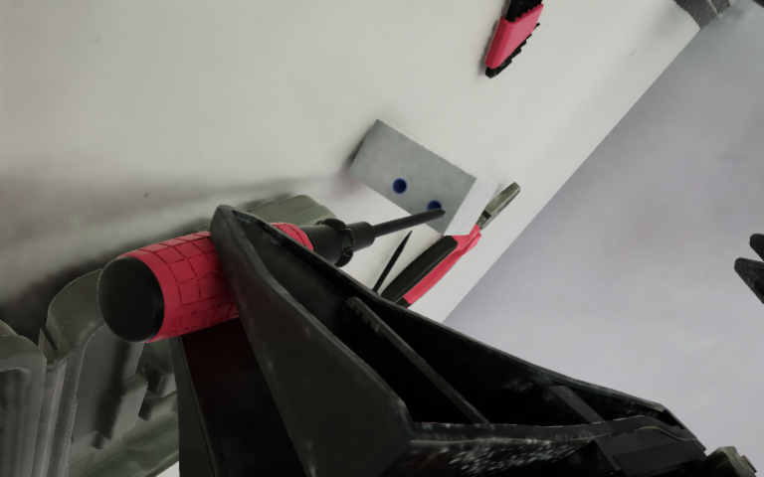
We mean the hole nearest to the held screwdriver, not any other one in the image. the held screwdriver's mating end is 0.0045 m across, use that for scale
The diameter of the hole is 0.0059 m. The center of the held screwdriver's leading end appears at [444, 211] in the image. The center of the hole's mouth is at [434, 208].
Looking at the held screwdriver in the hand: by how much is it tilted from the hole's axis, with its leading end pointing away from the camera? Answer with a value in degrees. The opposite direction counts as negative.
-6
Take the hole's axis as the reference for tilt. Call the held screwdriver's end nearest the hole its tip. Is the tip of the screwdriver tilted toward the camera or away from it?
toward
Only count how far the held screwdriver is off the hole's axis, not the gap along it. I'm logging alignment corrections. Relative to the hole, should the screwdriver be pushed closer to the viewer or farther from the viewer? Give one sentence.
It should be pushed farther from the viewer.
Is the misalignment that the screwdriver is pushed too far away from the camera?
No
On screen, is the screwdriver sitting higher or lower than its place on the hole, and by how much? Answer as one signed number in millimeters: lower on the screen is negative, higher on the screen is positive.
-1 mm
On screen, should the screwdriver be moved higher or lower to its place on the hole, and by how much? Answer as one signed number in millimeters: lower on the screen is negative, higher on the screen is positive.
+1 mm
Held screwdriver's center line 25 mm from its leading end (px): [418, 219]
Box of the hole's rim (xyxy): [427, 201, 440, 214]
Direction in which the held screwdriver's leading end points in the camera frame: [0.49, -0.15, 0.86]
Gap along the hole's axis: 4 mm
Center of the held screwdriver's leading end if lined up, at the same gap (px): [431, 207]
